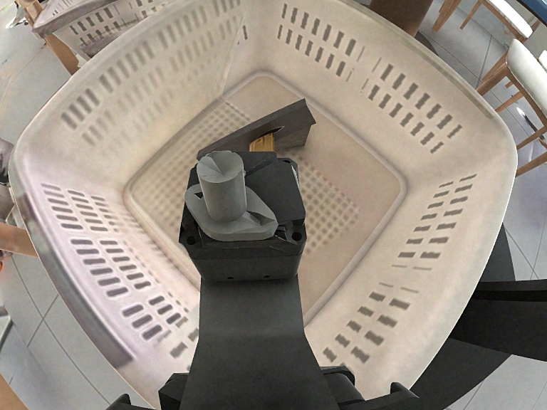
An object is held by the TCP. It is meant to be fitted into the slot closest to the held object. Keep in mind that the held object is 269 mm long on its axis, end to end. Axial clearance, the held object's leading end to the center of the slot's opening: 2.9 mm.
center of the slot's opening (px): [269, 132]
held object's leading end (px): [261, 138]
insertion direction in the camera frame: [-0.02, -0.80, 0.61]
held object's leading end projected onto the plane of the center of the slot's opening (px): [261, 136]
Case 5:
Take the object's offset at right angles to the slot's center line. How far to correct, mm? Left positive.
-9.5 mm
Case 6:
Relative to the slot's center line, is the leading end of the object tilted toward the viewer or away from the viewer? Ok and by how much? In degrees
2° away
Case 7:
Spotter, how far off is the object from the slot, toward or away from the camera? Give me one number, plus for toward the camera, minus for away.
-5.7 mm
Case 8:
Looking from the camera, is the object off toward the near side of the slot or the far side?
Far side
